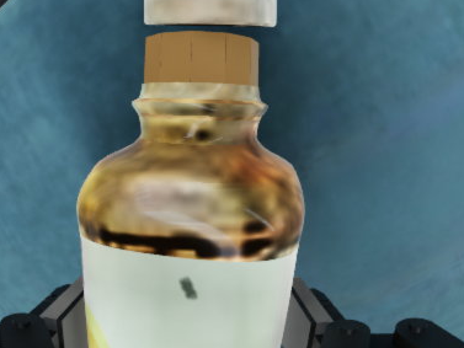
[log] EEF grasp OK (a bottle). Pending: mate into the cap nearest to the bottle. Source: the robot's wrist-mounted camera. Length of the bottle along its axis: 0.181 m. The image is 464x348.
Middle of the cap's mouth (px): x=210, y=25
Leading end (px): x=201, y=41
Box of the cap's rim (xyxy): [150, 23, 267, 26]
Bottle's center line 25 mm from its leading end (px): x=199, y=123
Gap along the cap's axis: 5.2 mm
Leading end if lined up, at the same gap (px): x=209, y=42
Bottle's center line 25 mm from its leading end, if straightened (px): x=200, y=120
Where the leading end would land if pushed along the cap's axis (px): x=201, y=24
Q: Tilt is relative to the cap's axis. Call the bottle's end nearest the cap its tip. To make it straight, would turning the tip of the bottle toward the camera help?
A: Yes
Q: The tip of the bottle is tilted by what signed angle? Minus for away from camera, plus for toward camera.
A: -12°
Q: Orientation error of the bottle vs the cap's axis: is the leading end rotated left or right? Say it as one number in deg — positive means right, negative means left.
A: 0
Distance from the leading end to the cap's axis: 2.6 mm
